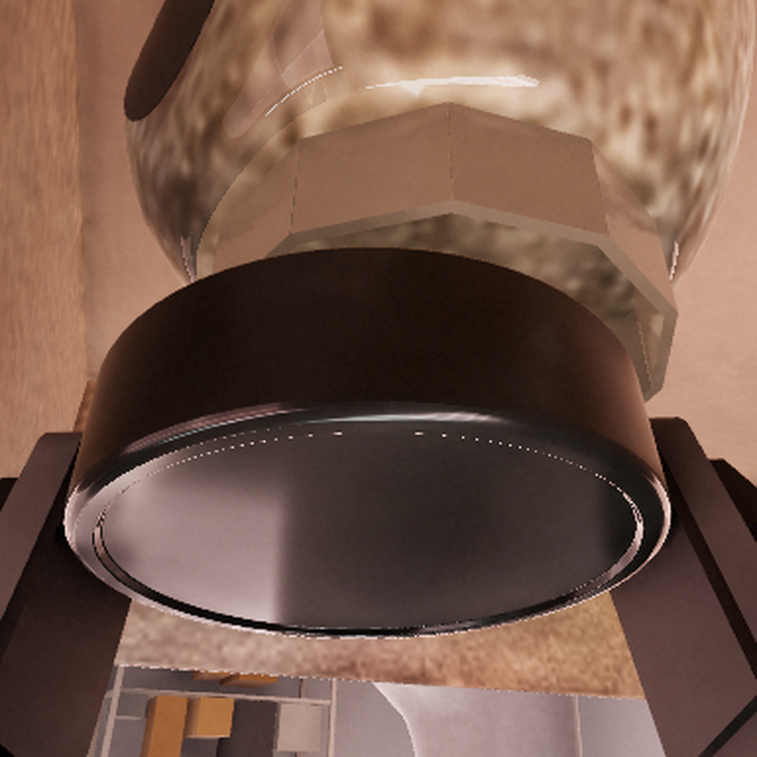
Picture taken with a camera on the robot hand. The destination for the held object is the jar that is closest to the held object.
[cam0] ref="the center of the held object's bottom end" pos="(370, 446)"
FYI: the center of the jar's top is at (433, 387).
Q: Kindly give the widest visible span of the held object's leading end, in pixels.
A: 543 px
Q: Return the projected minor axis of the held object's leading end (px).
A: 298 px
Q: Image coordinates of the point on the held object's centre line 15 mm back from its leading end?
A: (371, 556)
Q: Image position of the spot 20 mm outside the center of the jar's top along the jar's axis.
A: (436, 534)
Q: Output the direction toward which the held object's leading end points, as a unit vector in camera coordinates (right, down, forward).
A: [-0.02, -0.87, 0.49]
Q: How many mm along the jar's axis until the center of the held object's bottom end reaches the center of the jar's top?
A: 7.0 mm
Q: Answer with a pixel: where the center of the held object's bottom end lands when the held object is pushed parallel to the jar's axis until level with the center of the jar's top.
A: (371, 399)
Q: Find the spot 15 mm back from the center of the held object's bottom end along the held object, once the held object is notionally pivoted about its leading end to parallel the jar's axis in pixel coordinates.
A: (367, 558)
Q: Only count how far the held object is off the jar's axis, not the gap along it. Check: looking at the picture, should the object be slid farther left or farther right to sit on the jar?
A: Farther right
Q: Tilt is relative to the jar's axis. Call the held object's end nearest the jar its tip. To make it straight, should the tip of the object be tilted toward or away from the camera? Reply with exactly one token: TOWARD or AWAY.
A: TOWARD
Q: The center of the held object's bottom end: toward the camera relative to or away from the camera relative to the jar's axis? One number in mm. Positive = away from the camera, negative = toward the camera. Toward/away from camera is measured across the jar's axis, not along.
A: 2.9
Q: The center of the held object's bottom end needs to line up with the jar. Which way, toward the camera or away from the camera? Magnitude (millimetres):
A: toward, 2.9 mm
